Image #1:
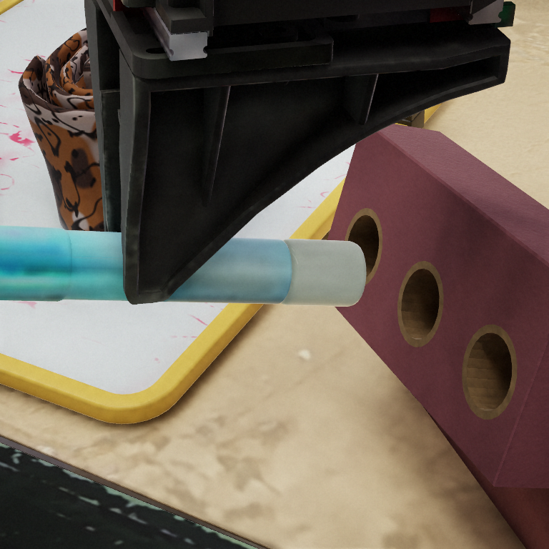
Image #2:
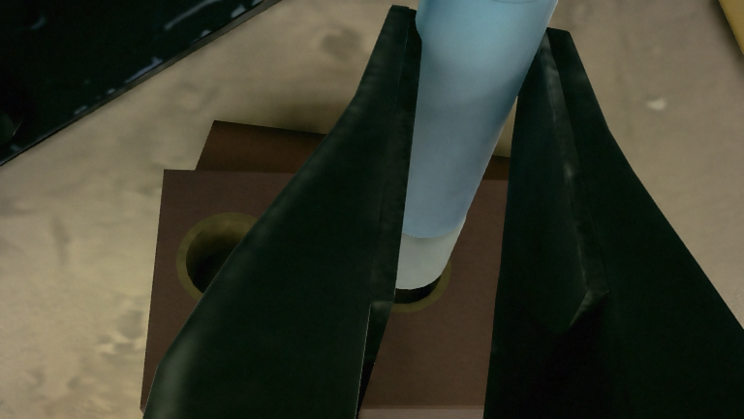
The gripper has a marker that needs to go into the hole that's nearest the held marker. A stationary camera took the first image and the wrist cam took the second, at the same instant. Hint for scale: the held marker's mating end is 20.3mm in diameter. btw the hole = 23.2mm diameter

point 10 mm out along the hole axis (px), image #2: [405, 249]
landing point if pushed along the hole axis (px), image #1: [433, 282]
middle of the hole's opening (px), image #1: [419, 304]
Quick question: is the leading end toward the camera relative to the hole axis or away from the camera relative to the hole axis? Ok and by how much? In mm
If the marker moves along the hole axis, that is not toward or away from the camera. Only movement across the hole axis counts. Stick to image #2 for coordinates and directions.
toward, 10 mm
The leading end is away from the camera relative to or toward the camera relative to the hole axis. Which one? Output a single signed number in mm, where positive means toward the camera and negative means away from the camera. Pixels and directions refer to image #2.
10
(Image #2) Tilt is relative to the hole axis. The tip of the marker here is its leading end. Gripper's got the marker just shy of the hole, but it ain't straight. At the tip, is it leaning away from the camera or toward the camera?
Toward
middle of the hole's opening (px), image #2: [400, 263]
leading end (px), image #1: [354, 274]
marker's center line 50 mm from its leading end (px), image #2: [444, 128]
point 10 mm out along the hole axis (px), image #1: [393, 301]
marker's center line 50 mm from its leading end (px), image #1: [203, 269]
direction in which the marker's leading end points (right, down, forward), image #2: [-0.12, 0.51, 0.85]
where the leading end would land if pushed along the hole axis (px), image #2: [388, 295]
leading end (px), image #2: [403, 253]
